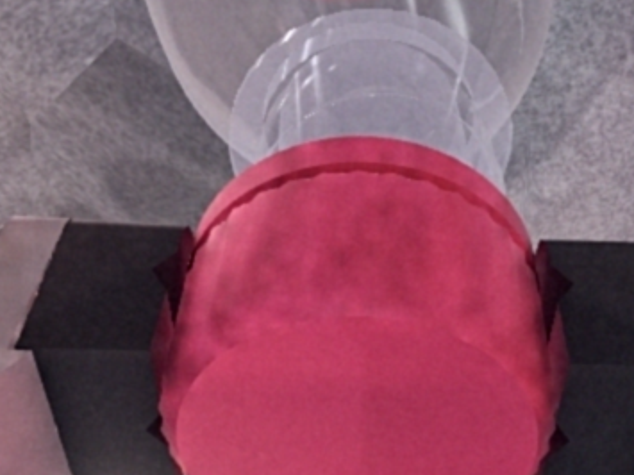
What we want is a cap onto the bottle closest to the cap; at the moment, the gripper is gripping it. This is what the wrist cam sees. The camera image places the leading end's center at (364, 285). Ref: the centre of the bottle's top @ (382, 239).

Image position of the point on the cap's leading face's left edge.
(194, 293)

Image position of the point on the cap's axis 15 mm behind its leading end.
(360, 407)

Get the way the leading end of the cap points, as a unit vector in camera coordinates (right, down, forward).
[-0.02, -0.67, 0.74]

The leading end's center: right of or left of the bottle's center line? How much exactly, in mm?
left, 2 mm

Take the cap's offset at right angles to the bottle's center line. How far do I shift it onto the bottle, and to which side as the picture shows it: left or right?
2 mm to the right

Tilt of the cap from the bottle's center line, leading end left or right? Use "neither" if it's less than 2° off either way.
right

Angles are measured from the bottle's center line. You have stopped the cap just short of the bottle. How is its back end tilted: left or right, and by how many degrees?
Left, 4°

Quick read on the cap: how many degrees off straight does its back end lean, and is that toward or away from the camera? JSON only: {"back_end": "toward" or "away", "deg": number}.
{"back_end": "toward", "deg": 2}

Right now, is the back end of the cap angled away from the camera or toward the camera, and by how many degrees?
Toward the camera, 2 degrees

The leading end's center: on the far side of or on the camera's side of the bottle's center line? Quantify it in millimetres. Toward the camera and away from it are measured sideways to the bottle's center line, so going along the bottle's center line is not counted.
camera's side, 4 mm
